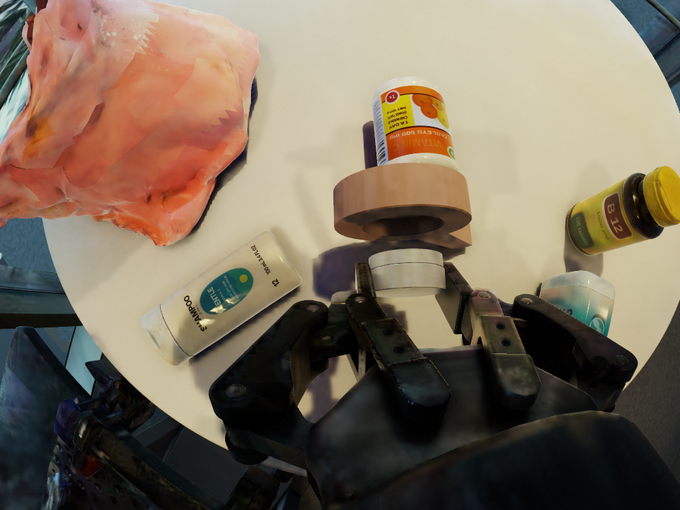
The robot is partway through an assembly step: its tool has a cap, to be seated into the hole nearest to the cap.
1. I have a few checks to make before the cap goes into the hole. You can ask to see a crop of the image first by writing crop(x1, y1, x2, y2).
crop(320, 190, 480, 350)
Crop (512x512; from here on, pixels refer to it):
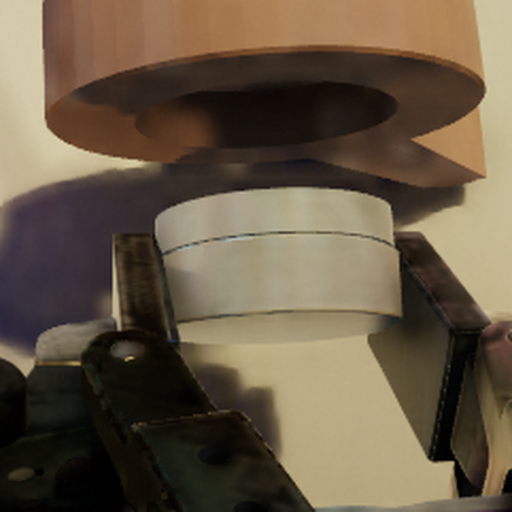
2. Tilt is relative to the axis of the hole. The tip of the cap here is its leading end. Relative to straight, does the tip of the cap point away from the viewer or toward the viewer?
away
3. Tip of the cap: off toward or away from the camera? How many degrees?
Away, 5°
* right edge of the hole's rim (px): (397,109)
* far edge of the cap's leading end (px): (274,243)
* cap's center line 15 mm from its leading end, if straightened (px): (278,313)
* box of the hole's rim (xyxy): [134, 80, 398, 148]
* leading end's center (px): (273,219)
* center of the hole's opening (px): (266,118)
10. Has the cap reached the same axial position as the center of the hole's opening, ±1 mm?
no
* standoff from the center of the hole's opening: 16.4 mm
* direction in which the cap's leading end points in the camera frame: [-0.01, -0.97, 0.24]
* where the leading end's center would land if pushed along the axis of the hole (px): (266,118)
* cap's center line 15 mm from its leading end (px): (277,312)
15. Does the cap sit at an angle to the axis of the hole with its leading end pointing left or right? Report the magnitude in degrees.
right, 1°
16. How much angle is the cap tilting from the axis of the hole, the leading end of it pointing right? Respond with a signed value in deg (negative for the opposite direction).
1
